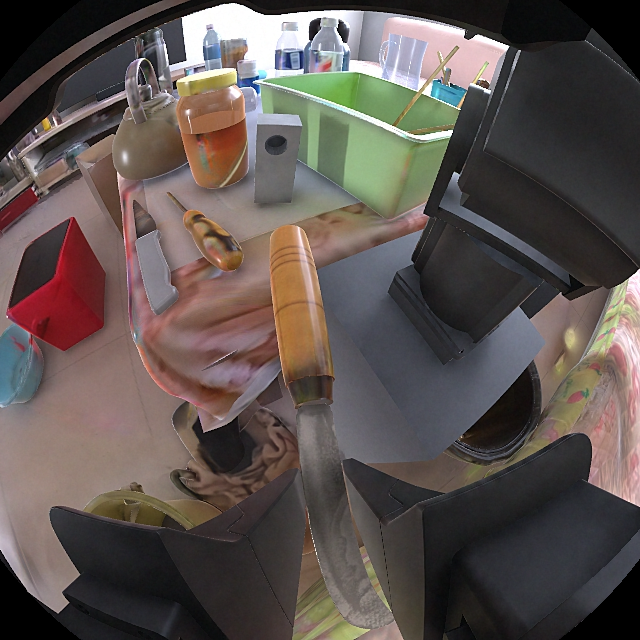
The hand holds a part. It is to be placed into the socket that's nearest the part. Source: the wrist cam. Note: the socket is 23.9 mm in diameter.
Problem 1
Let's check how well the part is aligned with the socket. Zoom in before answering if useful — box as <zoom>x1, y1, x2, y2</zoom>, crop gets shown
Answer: <zoom>130, 50, 470, 390</zoom>
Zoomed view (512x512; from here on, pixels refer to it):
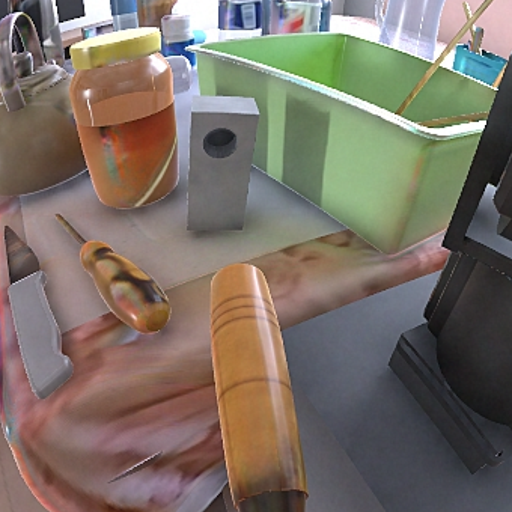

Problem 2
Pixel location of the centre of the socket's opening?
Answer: (220, 143)

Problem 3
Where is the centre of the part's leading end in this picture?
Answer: (238, 284)

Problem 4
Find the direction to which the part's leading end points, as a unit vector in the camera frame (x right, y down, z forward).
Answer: [-0.17, -0.85, 0.50]

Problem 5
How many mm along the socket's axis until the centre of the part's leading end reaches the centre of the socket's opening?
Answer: Can't tell exactly from this far: about 149 to 180 mm. A closer look would settle it.

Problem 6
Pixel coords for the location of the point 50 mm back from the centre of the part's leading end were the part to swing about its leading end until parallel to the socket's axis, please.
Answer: (253, 397)

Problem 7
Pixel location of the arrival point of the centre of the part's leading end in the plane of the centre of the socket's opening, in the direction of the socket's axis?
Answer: (218, 125)

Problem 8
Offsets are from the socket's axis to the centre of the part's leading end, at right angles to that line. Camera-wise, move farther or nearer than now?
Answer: Farther

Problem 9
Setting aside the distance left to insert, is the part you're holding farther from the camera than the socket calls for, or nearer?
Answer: Nearer

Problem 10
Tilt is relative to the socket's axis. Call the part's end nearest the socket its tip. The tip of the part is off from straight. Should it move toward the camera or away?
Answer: toward

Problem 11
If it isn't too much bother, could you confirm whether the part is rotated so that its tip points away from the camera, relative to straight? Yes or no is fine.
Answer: Yes

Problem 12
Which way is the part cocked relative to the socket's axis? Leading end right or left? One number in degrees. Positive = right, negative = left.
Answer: 0
